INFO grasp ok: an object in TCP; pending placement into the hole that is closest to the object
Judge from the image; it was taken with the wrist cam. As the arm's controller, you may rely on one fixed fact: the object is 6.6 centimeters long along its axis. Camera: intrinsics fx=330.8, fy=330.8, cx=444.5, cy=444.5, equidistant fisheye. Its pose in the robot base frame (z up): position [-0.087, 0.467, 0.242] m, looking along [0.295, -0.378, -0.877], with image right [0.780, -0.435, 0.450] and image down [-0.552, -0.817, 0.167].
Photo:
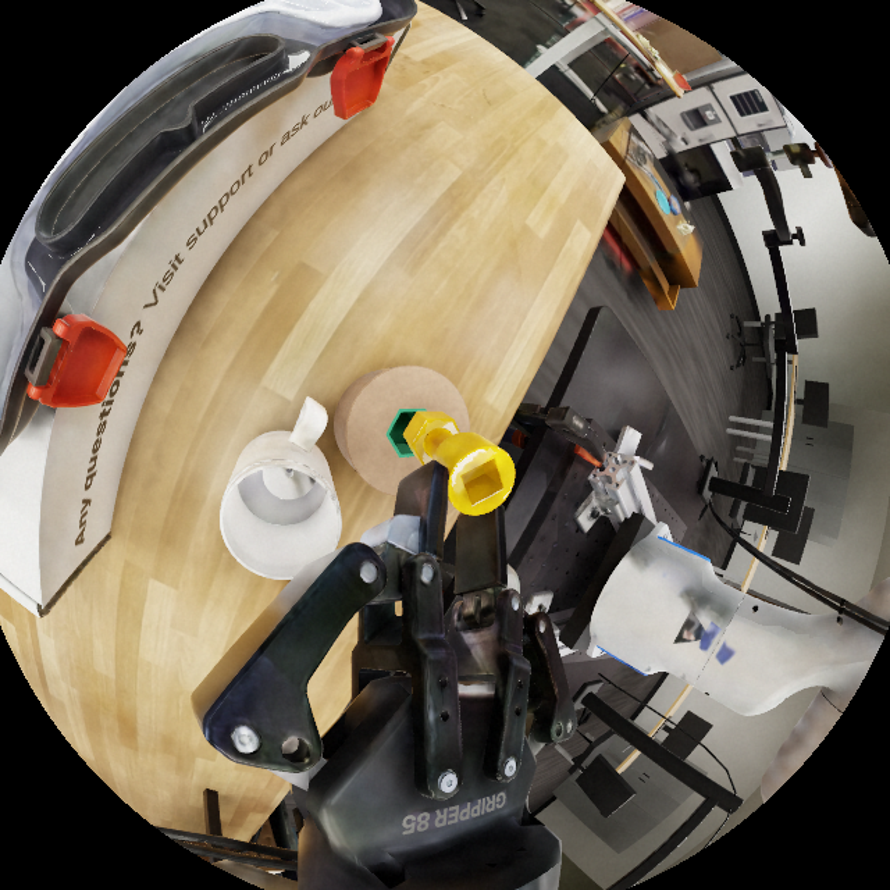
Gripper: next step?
Swing the object's tail end 9.7° up in the image and 2.1° away from the camera, pivoting on its leading end. Move the object 2.8 mm down in the image and 2.1 mm away from the camera. Then guide it straight in.
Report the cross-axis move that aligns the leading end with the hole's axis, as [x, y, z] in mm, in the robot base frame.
[-0.9, -3.4, 0.0]
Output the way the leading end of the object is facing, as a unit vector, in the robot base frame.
[0.15, 0.08, -0.99]
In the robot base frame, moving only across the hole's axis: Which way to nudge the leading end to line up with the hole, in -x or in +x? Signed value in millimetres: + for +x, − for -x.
-0.9
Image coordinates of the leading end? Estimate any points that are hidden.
(427, 433)
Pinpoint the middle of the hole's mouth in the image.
(412, 432)
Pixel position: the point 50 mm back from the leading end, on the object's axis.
(465, 467)
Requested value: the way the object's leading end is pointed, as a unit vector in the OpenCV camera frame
[-0.36, -0.31, 0.88]
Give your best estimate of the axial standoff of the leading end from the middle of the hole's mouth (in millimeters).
25.9 mm
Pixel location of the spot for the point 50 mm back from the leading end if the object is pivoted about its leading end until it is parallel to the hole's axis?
(476, 449)
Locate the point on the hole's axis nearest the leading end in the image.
(429, 439)
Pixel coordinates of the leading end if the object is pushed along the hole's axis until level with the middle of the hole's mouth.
(411, 427)
